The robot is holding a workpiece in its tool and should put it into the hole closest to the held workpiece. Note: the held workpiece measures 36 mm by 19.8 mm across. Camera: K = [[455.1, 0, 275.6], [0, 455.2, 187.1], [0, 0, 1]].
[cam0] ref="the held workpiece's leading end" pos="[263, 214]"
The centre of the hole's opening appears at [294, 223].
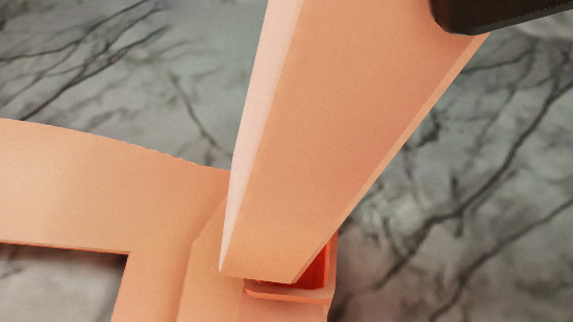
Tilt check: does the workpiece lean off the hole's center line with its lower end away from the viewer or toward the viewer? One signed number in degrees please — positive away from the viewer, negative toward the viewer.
-1

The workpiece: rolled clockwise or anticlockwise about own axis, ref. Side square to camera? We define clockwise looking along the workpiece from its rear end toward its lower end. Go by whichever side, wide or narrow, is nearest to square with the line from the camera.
Anticlockwise

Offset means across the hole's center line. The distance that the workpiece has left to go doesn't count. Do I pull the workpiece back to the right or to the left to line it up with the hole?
right

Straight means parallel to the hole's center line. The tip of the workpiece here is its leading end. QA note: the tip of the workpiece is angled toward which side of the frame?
Left

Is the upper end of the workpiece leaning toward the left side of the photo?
No

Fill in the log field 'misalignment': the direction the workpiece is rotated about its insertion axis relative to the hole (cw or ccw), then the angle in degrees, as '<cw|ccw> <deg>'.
ccw 3

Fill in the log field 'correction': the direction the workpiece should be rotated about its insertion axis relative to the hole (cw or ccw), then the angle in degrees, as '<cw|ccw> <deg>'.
cw 3

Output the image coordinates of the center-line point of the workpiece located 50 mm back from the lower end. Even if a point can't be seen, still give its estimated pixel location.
[316, 85]

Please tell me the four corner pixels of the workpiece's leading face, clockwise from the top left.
[233, 152], [301, 163], [297, 284], [217, 275]

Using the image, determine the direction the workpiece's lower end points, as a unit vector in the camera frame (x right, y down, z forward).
[-0.20, 0.49, 0.85]

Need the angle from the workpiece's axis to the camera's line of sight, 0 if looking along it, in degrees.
28 deg

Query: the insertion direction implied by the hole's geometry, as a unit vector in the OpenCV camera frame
[0.03, 0.47, 0.88]

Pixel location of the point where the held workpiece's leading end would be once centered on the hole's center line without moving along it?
[295, 211]

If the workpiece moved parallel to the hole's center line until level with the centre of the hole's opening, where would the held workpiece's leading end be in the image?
[265, 226]
